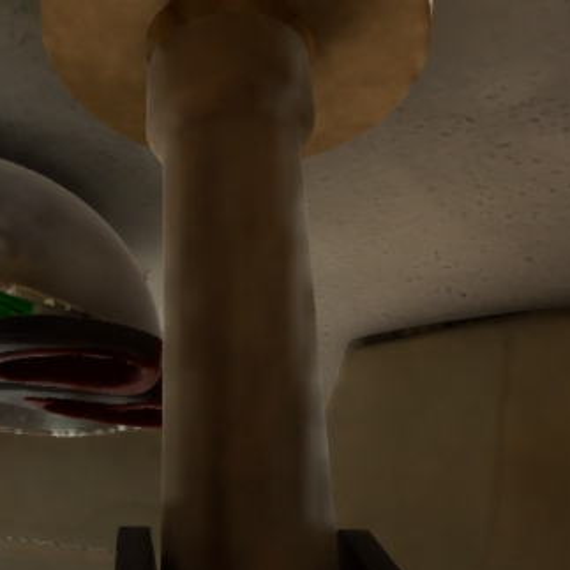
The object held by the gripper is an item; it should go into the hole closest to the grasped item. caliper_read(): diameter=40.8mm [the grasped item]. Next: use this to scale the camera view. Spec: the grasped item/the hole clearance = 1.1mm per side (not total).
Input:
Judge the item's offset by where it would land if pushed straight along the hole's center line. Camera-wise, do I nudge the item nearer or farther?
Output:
farther
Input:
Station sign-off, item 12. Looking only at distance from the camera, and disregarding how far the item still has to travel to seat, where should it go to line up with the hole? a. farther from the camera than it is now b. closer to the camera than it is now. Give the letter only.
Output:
a
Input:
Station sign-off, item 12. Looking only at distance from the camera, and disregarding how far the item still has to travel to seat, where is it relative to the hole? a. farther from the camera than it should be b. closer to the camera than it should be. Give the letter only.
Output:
b
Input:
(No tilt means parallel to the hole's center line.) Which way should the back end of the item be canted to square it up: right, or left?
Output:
It should be canted left.
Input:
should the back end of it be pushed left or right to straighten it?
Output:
left
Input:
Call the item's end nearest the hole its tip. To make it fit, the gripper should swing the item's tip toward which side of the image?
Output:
Right
